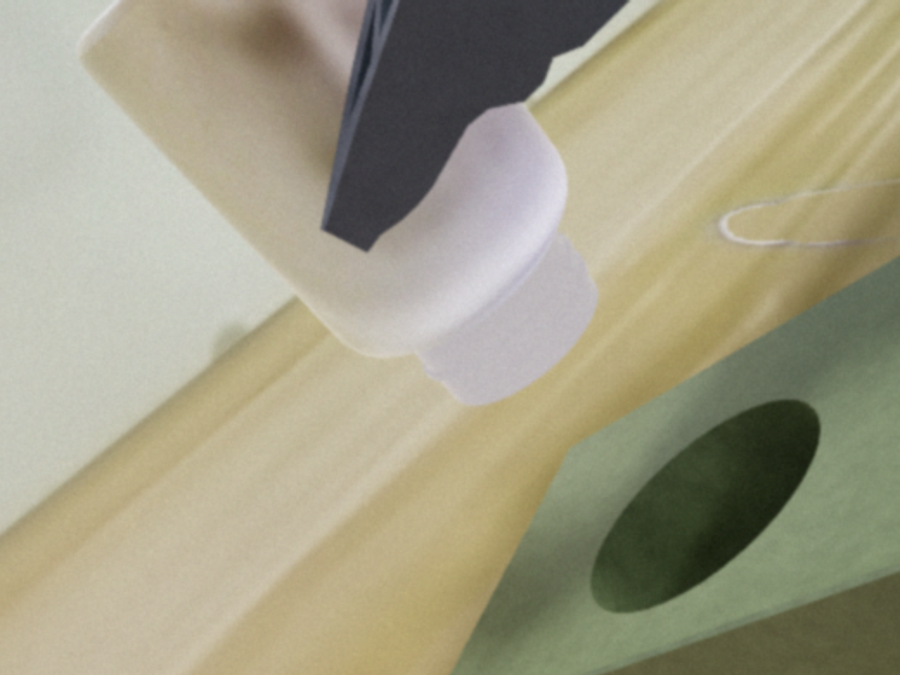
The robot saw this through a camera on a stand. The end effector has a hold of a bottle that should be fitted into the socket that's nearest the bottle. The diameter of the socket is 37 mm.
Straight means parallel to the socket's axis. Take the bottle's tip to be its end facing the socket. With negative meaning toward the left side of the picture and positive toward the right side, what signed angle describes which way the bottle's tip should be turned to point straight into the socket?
+4.0°
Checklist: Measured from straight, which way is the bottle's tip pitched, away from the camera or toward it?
The tip is pitched 14.7° away from the camera.
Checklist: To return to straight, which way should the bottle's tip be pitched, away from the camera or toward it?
The tip should be pitched 14.7° toward the camera.
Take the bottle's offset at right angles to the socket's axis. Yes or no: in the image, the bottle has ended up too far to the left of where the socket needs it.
Yes
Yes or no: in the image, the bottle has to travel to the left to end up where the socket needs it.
No
